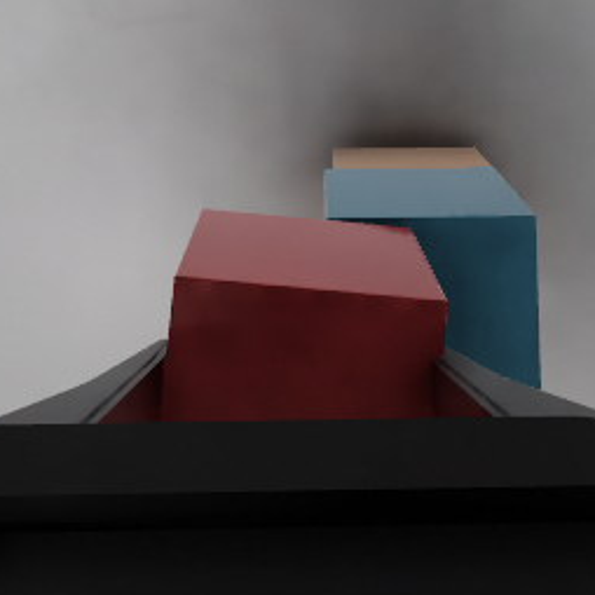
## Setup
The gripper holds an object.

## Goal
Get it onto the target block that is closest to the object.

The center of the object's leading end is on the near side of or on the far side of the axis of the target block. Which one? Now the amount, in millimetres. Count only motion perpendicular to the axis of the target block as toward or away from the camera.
Near side, 3.5 mm
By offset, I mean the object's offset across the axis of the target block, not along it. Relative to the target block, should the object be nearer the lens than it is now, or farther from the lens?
Farther
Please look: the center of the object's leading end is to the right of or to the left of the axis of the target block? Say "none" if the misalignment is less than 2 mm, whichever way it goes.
Left
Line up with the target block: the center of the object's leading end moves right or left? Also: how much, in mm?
Right, 25.6 mm
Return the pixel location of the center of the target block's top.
[433, 324]
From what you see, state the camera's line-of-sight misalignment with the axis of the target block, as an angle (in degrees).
23°
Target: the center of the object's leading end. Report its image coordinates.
[296, 327]
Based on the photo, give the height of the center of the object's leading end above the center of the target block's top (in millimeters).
1.8 mm
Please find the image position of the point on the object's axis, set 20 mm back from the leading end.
[297, 373]
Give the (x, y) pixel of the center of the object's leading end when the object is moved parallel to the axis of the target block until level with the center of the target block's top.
[296, 323]
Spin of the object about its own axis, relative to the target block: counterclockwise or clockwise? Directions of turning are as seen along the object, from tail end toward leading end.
Clockwise
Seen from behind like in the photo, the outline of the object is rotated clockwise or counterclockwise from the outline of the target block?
clockwise
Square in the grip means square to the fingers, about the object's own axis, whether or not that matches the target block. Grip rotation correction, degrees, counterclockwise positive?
+6°
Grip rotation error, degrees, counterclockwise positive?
-6°
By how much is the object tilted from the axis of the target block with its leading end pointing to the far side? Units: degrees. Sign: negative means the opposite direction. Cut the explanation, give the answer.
+2
